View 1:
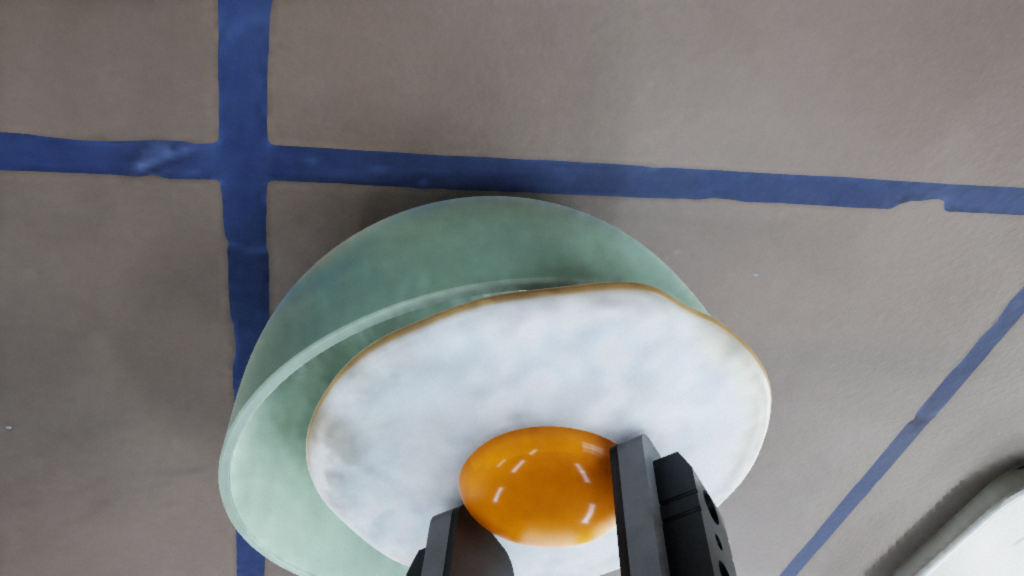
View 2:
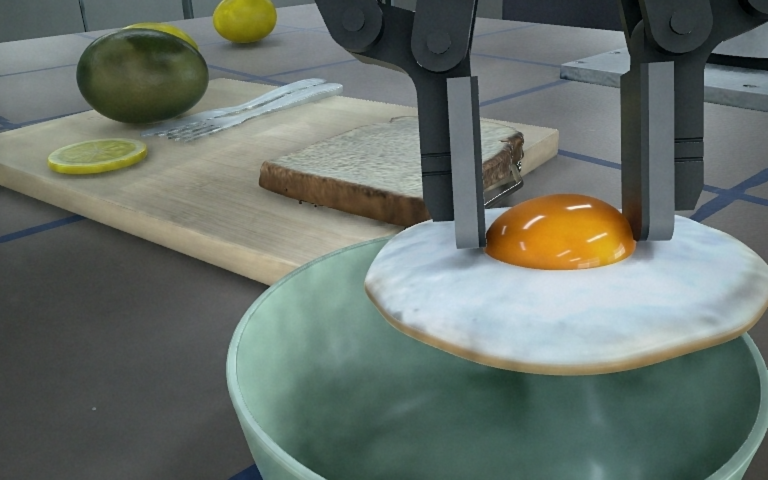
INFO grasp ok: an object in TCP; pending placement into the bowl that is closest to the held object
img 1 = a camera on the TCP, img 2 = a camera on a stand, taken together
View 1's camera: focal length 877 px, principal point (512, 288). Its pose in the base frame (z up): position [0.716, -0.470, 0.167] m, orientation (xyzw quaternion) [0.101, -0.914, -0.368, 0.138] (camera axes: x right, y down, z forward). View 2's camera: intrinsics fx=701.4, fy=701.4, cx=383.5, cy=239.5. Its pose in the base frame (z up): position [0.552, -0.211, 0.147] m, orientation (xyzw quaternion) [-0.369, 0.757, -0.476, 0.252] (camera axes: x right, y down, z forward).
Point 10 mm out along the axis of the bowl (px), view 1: (503, 509)
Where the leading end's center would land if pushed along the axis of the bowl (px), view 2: (557, 308)
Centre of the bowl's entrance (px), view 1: (496, 470)
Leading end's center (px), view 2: (559, 278)
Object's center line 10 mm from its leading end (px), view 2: (560, 239)
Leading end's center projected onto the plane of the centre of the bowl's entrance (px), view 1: (539, 414)
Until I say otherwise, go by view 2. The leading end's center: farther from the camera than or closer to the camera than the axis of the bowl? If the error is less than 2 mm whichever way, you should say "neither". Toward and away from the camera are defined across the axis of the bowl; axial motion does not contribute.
Farther
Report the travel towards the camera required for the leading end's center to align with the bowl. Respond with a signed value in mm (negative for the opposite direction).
13.1
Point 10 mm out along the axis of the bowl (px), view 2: (487, 293)
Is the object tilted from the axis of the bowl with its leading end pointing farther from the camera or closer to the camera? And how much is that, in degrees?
5 degrees closer
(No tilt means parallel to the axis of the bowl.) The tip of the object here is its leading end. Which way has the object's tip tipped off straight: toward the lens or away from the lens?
Toward the lens, by 5°.
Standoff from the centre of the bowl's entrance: 8.3 mm
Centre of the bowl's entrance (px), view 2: (485, 331)
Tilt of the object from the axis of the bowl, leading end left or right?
Right
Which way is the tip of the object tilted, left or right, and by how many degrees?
Right, 4 degrees
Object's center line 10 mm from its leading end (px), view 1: (553, 488)
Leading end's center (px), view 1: (547, 447)
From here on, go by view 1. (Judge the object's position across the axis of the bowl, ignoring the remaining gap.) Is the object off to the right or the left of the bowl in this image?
The right
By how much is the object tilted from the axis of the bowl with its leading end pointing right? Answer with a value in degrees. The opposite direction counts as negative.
5
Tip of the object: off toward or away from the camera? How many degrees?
Away, 4°
